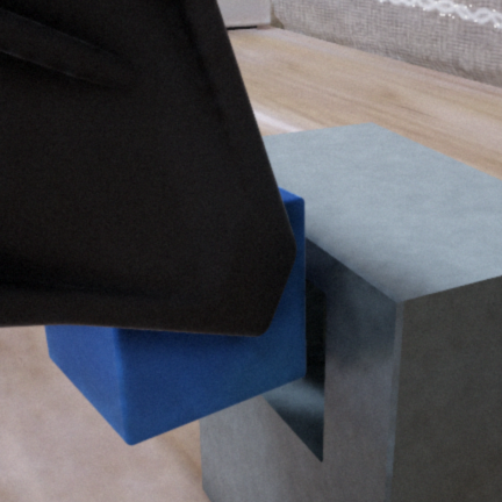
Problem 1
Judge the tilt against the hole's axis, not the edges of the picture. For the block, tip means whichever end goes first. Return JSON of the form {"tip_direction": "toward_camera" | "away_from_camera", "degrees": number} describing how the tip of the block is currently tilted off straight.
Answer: {"tip_direction": "away_from_camera", "degrees": 6}

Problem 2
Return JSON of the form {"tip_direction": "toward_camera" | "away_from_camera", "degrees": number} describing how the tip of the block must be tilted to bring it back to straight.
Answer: {"tip_direction": "toward_camera", "degrees": 6}

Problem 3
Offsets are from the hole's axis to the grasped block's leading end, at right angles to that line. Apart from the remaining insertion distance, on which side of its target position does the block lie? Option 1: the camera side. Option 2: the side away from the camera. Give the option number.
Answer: 1

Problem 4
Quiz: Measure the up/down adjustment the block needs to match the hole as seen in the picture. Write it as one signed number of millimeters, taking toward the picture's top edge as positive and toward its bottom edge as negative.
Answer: -12 mm

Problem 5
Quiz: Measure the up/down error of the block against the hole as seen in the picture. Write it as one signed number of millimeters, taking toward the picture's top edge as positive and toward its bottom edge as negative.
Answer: +12 mm

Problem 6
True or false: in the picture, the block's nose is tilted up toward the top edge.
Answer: True
